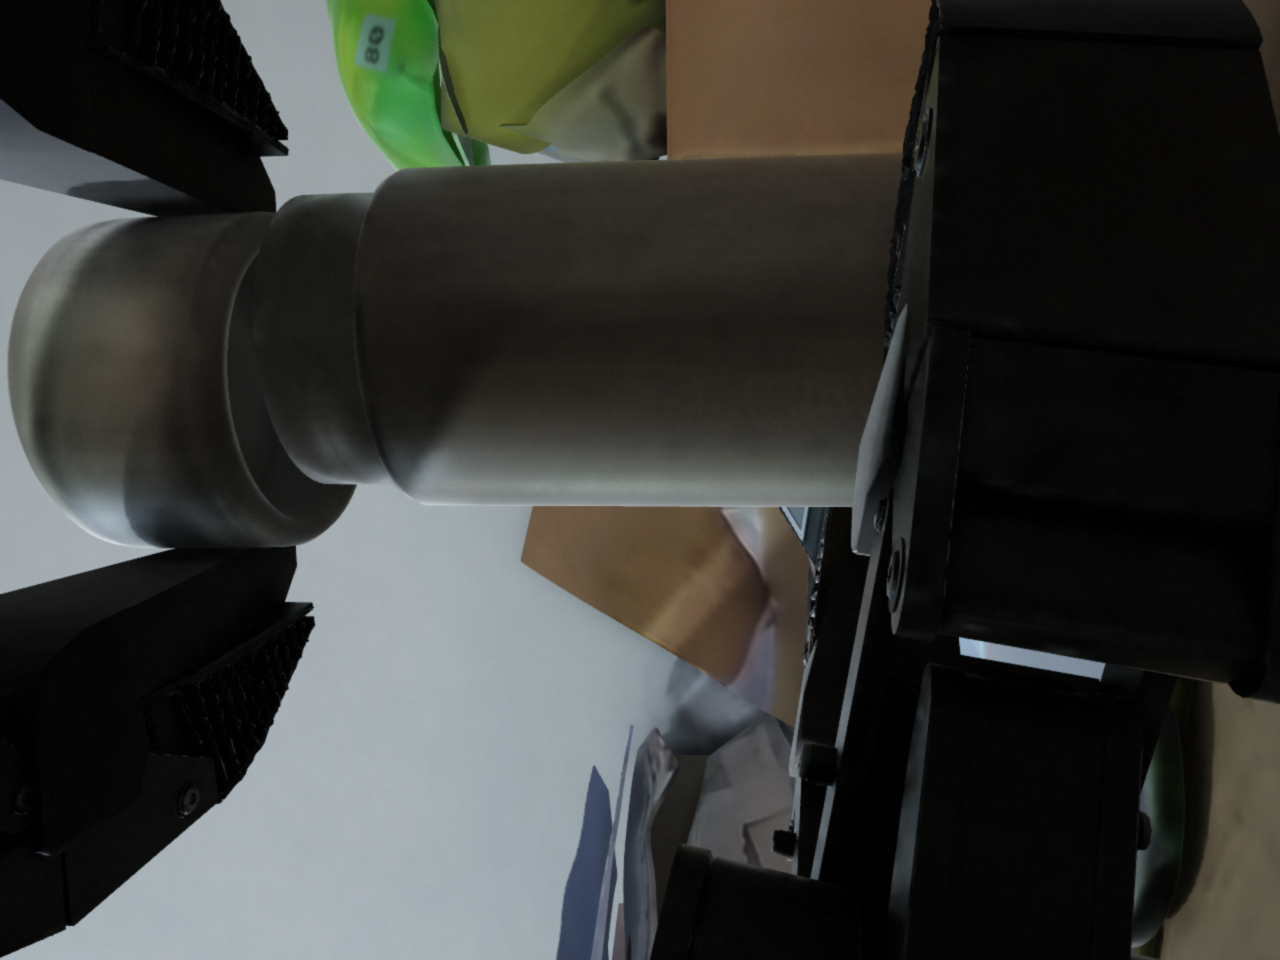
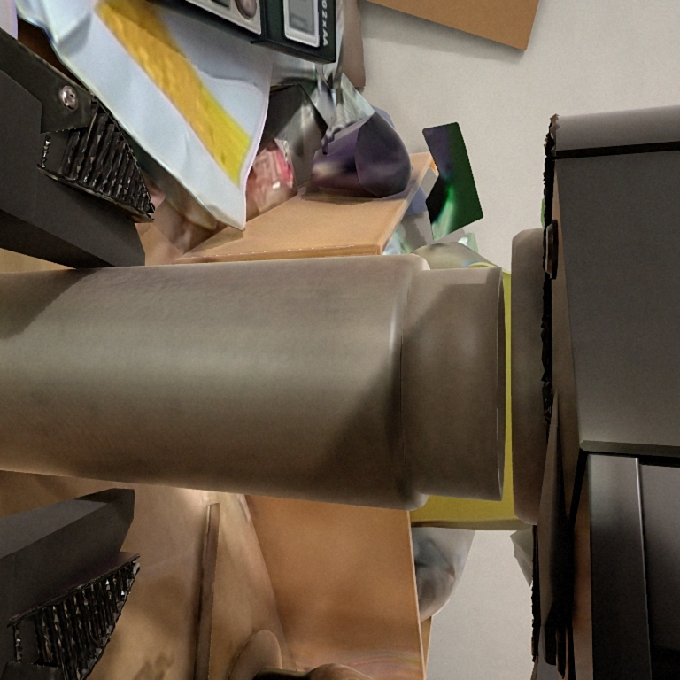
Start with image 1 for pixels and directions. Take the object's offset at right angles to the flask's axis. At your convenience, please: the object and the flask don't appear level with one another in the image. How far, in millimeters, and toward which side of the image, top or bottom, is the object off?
Toward the bottom, 7 mm
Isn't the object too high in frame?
No
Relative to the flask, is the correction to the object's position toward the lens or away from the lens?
Away from the lens
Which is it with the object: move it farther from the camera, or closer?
Move it farther from the camera, 3 mm.
